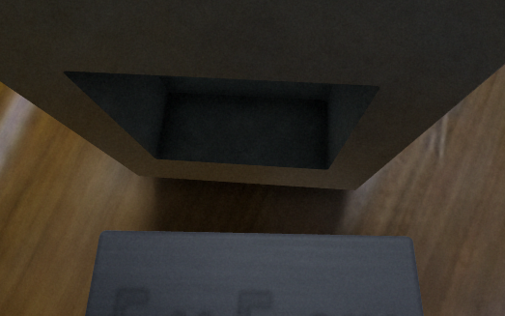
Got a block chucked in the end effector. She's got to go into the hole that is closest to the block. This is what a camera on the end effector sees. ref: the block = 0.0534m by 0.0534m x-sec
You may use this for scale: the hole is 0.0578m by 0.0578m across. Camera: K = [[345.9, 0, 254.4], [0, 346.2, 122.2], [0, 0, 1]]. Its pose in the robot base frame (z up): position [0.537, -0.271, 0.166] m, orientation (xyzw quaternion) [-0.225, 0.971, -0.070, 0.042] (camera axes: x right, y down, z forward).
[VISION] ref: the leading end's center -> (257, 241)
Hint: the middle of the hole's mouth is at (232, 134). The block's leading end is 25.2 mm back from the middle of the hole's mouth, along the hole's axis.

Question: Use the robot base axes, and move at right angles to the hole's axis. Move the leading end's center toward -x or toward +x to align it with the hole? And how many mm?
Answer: +x, 7.9 mm
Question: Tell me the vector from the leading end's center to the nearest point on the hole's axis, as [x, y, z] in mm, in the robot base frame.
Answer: [7.9, 2.0, 4.9]
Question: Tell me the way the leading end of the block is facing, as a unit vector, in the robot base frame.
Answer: [0.42, -0.88, -0.23]
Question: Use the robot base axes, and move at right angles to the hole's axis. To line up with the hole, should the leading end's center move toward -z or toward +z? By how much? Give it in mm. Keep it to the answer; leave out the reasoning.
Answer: +z, 4.9 mm
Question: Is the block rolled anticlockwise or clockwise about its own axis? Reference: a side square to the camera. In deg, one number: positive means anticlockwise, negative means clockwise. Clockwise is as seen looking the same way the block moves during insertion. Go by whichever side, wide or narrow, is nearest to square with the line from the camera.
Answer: 1
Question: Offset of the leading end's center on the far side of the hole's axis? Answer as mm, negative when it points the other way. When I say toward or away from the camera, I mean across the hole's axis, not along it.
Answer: 4.4
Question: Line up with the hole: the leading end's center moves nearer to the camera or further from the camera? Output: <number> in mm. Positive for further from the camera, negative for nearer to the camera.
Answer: -4.4
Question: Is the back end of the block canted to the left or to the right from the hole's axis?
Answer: right
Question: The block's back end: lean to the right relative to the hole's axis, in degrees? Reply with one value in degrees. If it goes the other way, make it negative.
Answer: 3
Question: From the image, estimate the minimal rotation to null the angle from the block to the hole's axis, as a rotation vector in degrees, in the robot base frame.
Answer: [0, 1, -3]
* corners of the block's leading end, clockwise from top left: (98, 229), (414, 235), (344, 248), (173, 244)
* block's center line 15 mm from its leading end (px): (255, 312)
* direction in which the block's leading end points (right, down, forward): [0.02, -0.93, 0.38]
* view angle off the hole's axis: 70°
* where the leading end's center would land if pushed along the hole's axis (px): (263, 142)
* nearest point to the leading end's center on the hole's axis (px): (221, 237)
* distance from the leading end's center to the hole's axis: 9.5 mm
